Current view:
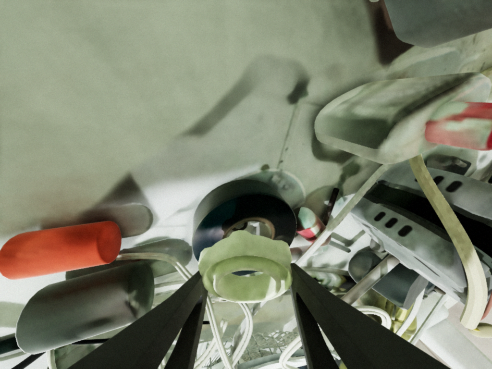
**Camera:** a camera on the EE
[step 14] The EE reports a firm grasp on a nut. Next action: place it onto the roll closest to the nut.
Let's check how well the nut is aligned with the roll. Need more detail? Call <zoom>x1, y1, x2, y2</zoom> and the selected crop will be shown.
<zoom>120, 109, 380, 369</zoom>
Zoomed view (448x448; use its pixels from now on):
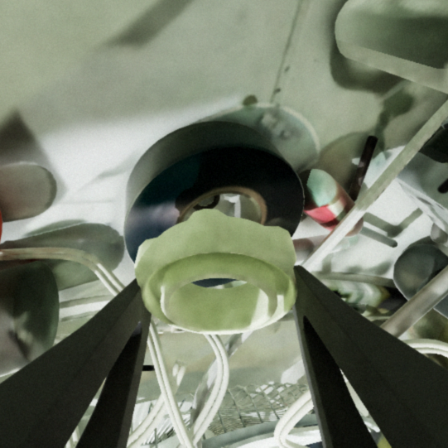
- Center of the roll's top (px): (220, 226)
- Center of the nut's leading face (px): (218, 263)
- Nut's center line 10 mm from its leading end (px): (219, 292)
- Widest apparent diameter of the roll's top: 189 px
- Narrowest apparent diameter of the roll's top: 134 px
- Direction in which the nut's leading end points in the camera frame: [0.00, -0.53, 0.85]
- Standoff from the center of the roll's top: 20.3 mm
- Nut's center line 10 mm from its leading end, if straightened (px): (226, 290)
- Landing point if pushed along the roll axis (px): (206, 221)
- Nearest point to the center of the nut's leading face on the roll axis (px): (235, 268)
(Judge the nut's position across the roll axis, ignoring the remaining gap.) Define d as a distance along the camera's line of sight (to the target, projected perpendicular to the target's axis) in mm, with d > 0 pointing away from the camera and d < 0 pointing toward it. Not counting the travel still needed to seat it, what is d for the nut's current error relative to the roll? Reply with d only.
-5.6
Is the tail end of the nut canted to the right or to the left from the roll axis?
Left
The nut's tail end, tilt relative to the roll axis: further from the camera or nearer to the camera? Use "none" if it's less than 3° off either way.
none
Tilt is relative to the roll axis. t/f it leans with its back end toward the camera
false
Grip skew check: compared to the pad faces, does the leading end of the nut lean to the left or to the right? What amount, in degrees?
0.0°
